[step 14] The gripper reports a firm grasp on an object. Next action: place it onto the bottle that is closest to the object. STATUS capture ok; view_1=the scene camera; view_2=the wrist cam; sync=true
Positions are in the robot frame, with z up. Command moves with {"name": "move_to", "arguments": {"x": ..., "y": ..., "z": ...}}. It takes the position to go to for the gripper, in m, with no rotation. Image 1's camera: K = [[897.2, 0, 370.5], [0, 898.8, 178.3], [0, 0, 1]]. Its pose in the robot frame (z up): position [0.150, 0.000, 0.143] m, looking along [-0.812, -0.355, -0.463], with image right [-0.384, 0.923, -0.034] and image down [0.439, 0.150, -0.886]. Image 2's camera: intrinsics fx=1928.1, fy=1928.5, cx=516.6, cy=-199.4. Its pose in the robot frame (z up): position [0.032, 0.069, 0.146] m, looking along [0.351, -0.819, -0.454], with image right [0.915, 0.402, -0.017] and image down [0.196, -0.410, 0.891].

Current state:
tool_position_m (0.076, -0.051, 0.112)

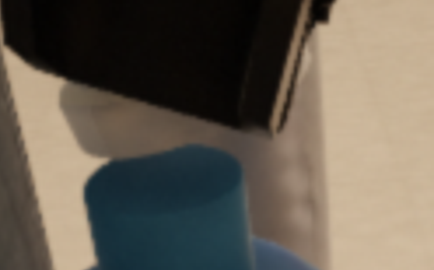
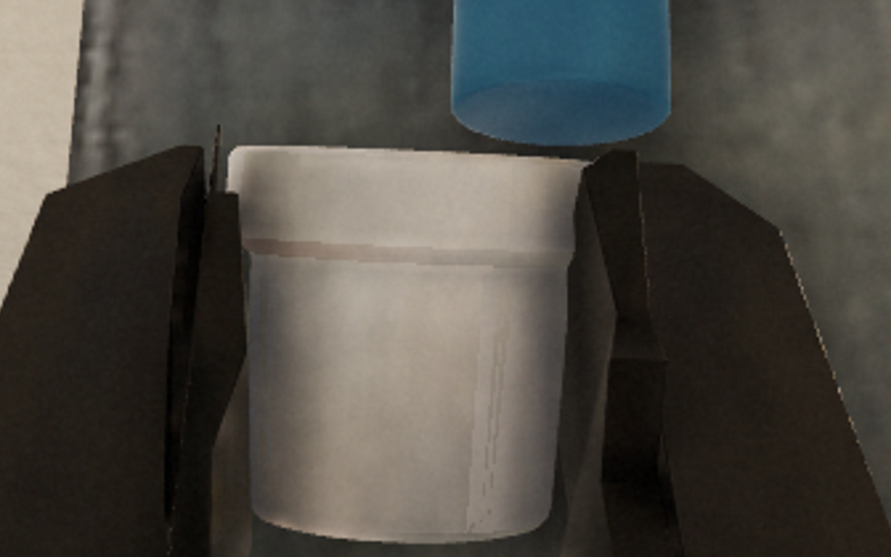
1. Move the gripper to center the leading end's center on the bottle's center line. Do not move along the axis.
{"name": "move_to", "arguments": {"x": 0.086, "y": -0.049, "z": 0.112}}
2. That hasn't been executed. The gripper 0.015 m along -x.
{"name": "move_to", "arguments": {"x": 0.061, "y": -0.051, "z": 0.112}}
